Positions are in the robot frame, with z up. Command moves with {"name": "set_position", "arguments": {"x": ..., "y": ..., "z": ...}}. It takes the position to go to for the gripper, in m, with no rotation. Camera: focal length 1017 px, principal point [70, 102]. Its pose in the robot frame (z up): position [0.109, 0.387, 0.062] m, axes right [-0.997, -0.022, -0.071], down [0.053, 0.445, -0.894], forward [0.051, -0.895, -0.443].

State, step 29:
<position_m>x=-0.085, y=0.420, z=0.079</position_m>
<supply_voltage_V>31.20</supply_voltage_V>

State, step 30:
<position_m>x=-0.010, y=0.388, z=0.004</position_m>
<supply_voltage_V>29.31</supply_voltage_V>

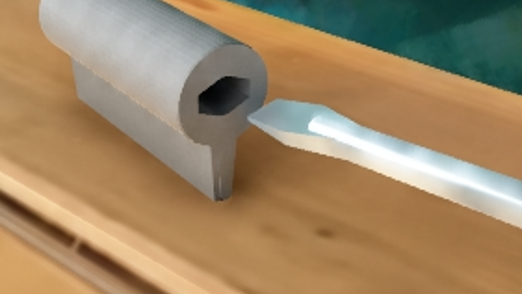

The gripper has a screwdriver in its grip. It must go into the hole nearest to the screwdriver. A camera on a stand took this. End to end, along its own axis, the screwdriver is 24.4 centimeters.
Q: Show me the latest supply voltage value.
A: 29.31 V
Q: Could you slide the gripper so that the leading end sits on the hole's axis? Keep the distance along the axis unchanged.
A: {"name": "set_position", "arguments": {"x": -0.003, "y": 0.392, "z": 0.009}}
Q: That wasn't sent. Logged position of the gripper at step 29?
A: x=-0.085, y=0.420, z=0.079
